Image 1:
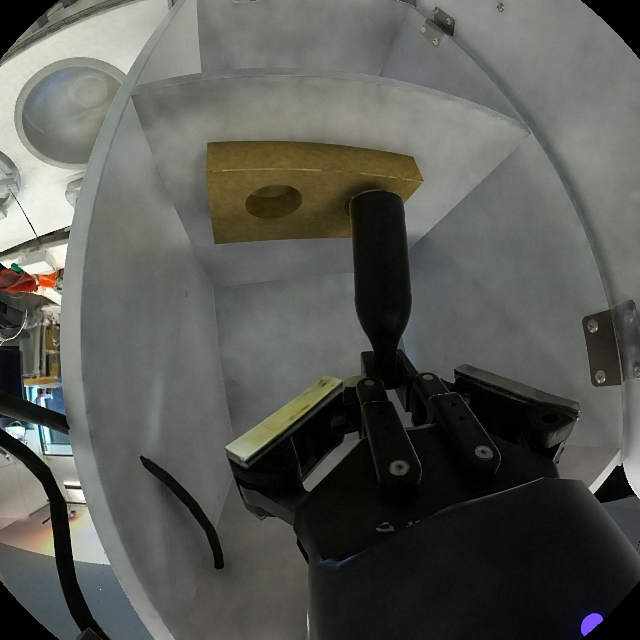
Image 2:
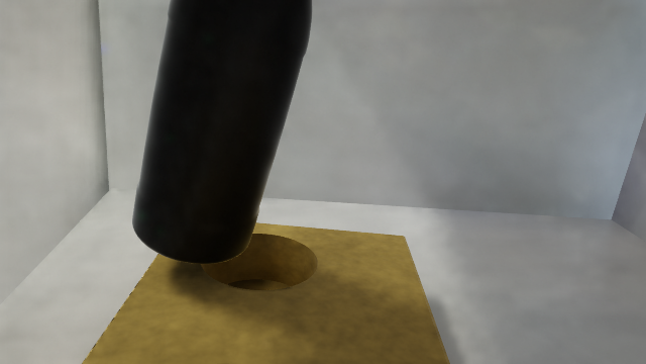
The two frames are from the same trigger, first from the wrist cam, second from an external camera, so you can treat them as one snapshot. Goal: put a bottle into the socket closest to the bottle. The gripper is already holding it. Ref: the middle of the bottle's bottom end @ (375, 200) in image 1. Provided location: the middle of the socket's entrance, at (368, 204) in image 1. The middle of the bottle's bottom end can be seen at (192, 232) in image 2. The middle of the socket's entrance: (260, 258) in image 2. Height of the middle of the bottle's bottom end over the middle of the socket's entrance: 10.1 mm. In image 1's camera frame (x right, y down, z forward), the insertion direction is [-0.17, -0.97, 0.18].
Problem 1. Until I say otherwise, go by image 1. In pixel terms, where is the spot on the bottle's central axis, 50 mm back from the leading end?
(382, 284)
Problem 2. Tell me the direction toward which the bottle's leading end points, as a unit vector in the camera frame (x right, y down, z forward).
[-0.04, -1.00, 0.00]
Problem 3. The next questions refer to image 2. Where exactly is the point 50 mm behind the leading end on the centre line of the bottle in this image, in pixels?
(232, 60)
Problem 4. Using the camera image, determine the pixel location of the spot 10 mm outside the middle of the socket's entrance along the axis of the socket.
(261, 229)
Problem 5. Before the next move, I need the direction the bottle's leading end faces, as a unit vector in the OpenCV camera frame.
[-0.30, 0.87, 0.39]
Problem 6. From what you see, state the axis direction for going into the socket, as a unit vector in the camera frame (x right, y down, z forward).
[-0.10, 0.94, 0.33]
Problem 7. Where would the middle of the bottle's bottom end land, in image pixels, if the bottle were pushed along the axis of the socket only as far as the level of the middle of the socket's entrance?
(192, 264)
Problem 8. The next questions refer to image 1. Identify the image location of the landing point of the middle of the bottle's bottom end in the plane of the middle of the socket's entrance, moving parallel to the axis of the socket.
(371, 187)
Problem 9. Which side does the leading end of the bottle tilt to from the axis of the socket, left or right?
Right
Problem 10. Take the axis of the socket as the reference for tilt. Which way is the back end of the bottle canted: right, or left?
It's canted left.
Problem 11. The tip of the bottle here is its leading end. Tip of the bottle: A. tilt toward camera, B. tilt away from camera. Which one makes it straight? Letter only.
B
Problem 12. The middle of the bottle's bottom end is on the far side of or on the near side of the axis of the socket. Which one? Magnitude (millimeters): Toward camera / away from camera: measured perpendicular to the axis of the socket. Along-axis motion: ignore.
Near side, 19.3 mm
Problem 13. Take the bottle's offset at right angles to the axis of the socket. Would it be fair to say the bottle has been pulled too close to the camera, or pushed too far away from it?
pulled
